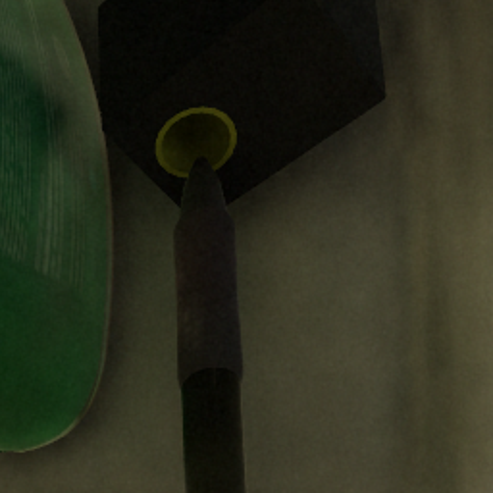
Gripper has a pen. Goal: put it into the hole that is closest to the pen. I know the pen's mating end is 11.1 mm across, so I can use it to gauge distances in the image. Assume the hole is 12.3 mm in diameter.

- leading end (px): (200, 162)
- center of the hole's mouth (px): (195, 143)
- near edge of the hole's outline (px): (193, 113)
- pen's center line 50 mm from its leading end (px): (211, 398)
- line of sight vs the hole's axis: 44 deg
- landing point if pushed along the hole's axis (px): (200, 154)

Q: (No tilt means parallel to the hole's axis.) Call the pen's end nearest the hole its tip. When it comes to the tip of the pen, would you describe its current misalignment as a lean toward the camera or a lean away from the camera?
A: Away

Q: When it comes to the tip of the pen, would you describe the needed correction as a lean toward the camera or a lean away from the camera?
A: Toward

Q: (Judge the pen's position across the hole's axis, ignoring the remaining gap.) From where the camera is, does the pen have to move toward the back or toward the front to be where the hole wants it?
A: front

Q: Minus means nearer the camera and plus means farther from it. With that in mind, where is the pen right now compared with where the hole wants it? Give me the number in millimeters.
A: +2.4 mm
